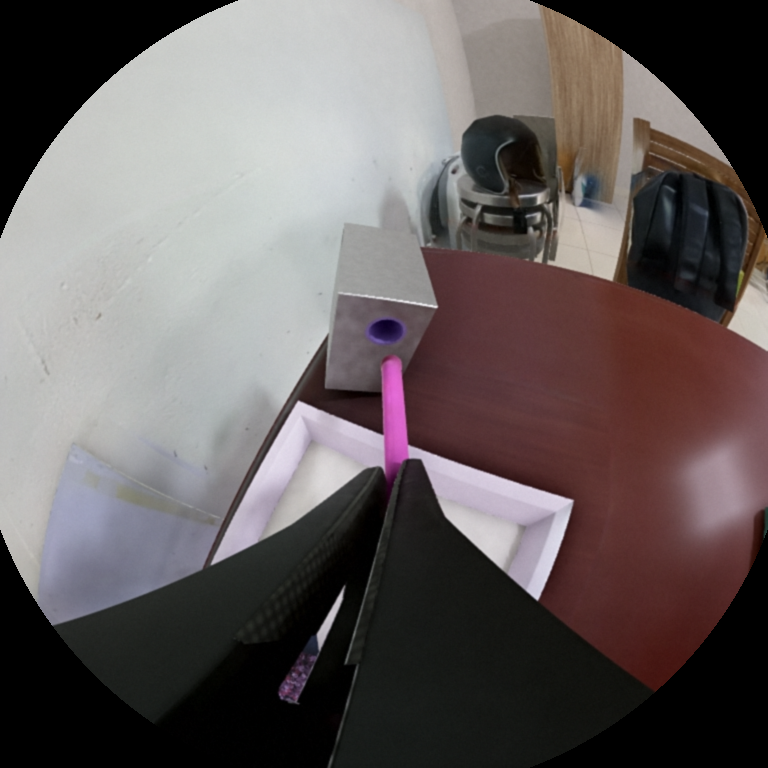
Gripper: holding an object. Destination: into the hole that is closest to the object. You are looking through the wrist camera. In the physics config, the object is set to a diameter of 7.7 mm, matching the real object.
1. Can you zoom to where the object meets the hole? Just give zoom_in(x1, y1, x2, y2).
zoom_in(320, 310, 470, 460)
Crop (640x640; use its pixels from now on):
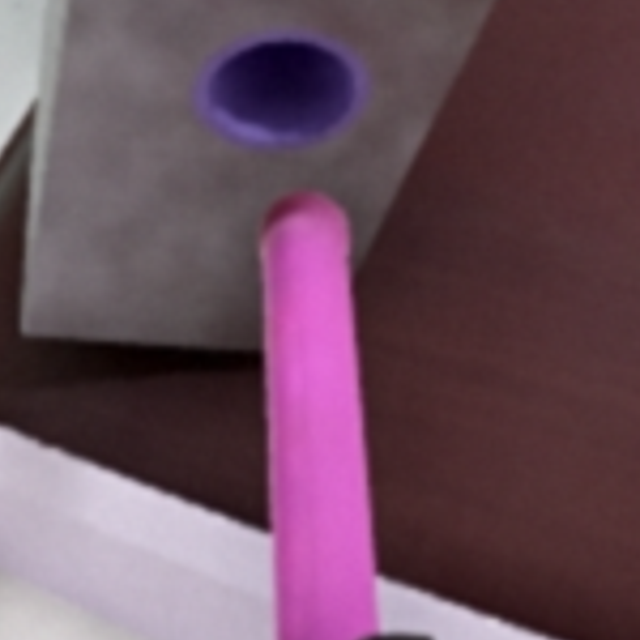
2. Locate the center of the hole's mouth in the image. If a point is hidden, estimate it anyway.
(281, 93)
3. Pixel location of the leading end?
(302, 215)
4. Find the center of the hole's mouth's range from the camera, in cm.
11.0 cm
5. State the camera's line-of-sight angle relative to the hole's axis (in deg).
47°
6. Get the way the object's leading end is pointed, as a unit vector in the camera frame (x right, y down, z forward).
[-0.03, -0.77, 0.64]
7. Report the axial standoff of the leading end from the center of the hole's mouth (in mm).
10.1 mm
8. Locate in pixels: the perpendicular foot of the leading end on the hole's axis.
(289, 180)
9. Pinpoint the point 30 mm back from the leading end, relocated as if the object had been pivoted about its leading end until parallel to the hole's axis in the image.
(331, 532)
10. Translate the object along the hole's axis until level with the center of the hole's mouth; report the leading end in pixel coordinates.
(294, 129)
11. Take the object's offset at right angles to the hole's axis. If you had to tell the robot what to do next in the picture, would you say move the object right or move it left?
I'd say move it left.
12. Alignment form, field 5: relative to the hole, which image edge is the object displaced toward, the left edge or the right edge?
Right edge
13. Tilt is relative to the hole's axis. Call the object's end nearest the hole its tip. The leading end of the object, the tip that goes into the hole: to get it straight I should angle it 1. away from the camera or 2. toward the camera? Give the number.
2
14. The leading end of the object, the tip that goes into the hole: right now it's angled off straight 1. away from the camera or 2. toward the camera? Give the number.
1
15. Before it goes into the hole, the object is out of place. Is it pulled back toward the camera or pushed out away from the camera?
Pushed out
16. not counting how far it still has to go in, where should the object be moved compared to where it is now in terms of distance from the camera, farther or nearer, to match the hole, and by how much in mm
nearer, 5.1 mm
